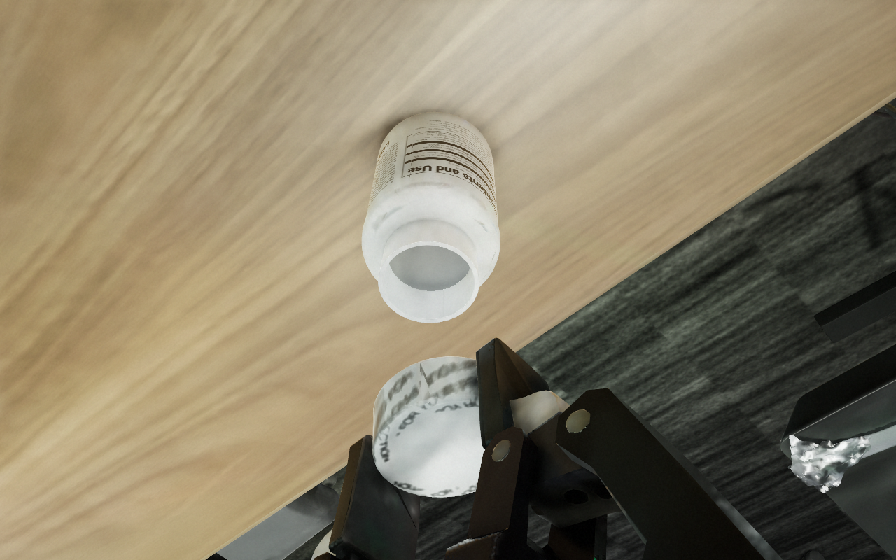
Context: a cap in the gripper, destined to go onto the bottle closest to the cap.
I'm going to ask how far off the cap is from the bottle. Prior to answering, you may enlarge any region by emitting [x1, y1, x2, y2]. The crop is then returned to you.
[310, 210, 620, 520]
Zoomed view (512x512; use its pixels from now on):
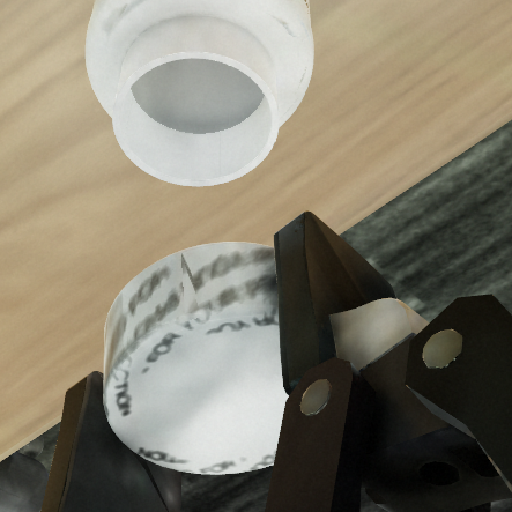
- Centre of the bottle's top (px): [195, 122]
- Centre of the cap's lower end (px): [221, 322]
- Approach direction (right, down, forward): [0.01, -0.59, 0.81]
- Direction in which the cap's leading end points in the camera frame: [-0.10, -0.59, 0.80]
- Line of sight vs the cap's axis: 47 deg
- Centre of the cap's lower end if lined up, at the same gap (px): [188, 255]
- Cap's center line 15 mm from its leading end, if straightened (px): [220, 392]
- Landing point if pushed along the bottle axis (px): [224, 185]

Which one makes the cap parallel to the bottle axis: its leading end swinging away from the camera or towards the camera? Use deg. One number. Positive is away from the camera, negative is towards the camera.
0

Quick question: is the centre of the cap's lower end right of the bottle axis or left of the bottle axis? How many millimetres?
Right, 5.8 mm

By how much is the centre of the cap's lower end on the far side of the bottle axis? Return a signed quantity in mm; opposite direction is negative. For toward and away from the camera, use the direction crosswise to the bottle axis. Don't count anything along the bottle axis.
14.9

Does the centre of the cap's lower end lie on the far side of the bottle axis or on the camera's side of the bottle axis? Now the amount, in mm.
Far side, 14.9 mm

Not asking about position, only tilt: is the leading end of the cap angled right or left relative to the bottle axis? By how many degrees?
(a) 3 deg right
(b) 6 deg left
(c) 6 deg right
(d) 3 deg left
b
